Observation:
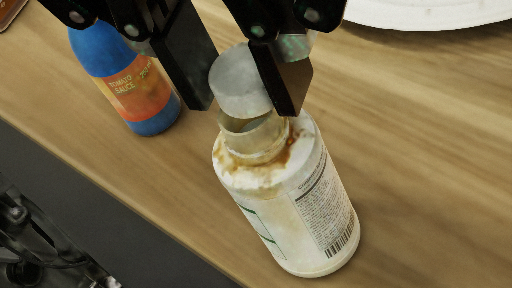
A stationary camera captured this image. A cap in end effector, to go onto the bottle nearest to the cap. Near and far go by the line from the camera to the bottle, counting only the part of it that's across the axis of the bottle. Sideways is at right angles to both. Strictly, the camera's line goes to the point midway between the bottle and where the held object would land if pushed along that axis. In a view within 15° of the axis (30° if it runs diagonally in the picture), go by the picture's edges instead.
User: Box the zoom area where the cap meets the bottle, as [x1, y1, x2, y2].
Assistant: [180, 30, 310, 160]
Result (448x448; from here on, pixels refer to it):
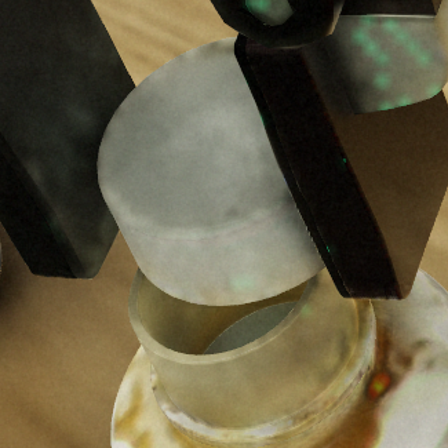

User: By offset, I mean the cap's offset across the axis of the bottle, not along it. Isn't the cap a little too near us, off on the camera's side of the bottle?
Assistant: No

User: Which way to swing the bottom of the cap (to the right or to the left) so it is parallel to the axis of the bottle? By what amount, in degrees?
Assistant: 0°

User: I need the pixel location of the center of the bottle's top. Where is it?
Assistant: (223, 279)

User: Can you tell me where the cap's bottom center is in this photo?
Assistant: (254, 203)

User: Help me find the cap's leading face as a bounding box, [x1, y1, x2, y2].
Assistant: [131, 102, 380, 308]

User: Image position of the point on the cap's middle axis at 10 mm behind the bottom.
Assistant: (221, 139)

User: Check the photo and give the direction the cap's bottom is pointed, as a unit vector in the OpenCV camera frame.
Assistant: [0.33, 0.58, 0.75]

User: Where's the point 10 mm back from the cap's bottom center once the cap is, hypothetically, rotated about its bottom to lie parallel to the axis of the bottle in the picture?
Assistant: (221, 139)

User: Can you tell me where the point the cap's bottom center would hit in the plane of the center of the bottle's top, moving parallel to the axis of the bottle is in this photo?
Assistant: (270, 233)
